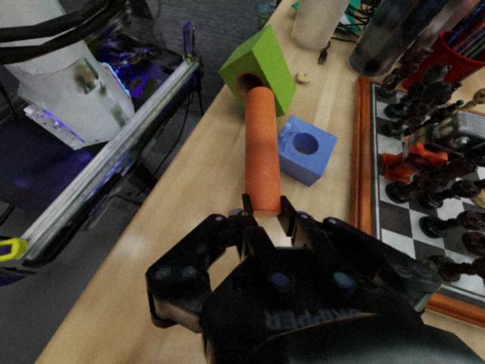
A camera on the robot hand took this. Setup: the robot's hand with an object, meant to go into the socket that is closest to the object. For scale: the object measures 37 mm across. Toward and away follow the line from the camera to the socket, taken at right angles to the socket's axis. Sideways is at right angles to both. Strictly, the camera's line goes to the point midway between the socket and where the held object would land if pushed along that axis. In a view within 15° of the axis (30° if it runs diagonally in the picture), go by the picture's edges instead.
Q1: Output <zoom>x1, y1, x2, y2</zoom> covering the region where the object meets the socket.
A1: <zoom>170, 60, 310, 200</zoom>
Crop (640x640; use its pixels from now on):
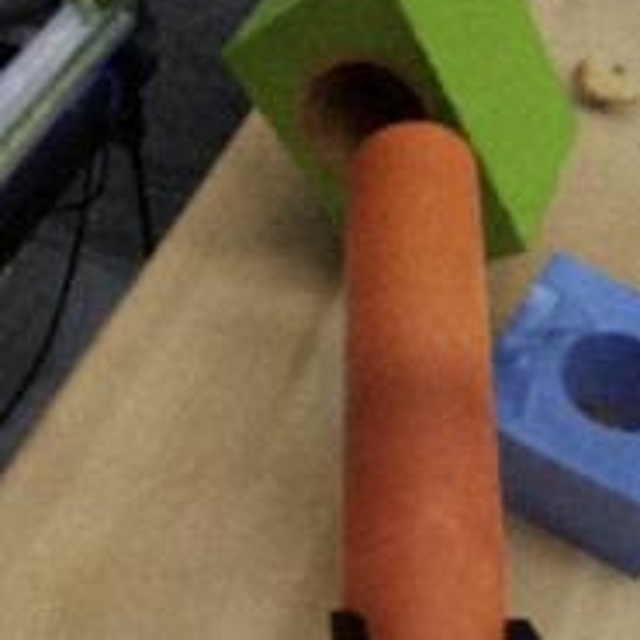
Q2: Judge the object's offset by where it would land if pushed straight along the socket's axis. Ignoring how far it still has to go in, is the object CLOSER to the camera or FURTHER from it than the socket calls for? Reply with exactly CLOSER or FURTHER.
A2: CLOSER
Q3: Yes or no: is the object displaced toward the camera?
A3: Yes
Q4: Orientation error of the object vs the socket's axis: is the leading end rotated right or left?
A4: Left
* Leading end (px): (411, 178)
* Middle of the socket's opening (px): (368, 131)
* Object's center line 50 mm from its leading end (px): (414, 321)
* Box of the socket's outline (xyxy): [305, 61, 433, 193]
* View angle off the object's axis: 42°
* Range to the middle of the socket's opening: 26.8 cm
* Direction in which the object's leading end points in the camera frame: [0.02, -0.92, 0.39]
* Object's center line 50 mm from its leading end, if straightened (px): (344, 301)
